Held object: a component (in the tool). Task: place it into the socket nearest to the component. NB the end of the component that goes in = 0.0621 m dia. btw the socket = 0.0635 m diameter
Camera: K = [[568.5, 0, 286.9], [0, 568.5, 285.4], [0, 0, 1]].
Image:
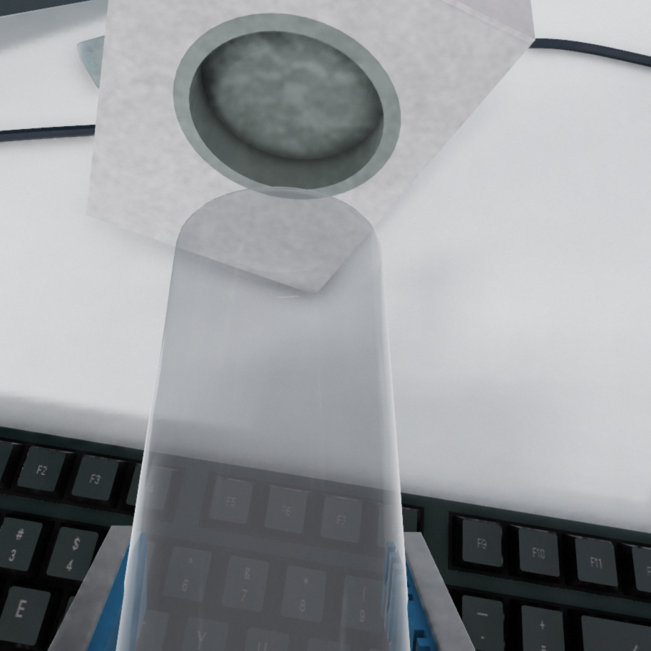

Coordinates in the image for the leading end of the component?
(279, 242)
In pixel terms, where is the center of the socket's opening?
(285, 121)
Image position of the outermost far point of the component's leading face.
(267, 287)
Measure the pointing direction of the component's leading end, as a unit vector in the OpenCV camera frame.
[0.03, -0.87, 0.49]
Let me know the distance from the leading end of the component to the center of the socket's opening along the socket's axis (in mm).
38.5 mm
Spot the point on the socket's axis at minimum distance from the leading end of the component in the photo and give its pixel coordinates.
(262, 211)
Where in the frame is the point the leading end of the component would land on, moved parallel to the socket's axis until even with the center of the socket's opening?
(298, 155)
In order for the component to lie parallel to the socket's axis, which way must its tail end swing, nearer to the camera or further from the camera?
nearer
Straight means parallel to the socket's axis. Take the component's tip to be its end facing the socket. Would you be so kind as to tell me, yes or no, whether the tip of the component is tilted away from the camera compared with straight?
No
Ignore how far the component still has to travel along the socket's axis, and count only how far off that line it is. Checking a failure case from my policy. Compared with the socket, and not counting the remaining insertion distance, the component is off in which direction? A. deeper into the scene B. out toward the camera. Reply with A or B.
A
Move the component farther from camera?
No
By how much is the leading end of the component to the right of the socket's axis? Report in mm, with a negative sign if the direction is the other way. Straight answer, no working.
7.0
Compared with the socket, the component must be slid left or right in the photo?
Left
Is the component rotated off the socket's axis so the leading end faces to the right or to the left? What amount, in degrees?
left, 8 degrees
